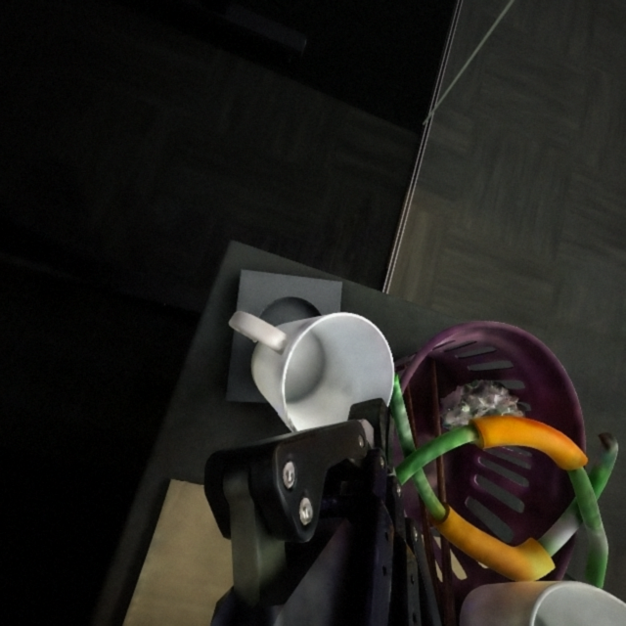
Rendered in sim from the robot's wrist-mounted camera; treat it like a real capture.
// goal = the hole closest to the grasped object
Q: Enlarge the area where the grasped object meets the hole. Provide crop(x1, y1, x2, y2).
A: crop(130, 230, 380, 480)
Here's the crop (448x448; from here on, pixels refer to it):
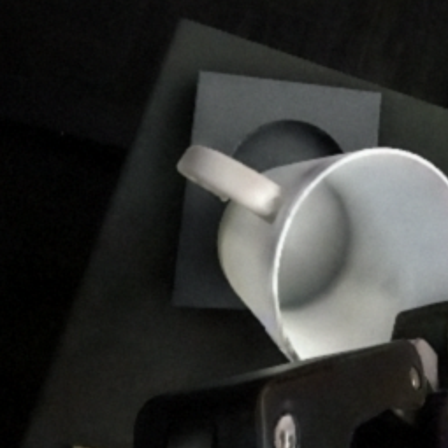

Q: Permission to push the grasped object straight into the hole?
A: No. Swing the grasped object's tail end 18.2° left and 2.2° up in the image, pivoting on its leading end. Shift the grasped object 2.7 mm right and 25.2 mm up in the image. Then push it straight in.

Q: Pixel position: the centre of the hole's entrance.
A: (287, 183)

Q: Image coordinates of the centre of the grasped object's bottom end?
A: (285, 236)

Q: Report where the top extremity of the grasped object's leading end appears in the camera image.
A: (287, 167)

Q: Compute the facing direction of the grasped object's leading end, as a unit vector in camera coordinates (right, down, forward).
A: [-0.46, 0.05, 0.89]

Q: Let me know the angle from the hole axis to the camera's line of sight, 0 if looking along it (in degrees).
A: 4.4°

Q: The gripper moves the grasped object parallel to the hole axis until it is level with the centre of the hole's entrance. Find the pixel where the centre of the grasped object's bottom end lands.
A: (282, 231)

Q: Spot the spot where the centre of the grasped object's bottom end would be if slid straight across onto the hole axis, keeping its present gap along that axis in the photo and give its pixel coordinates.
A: (291, 182)
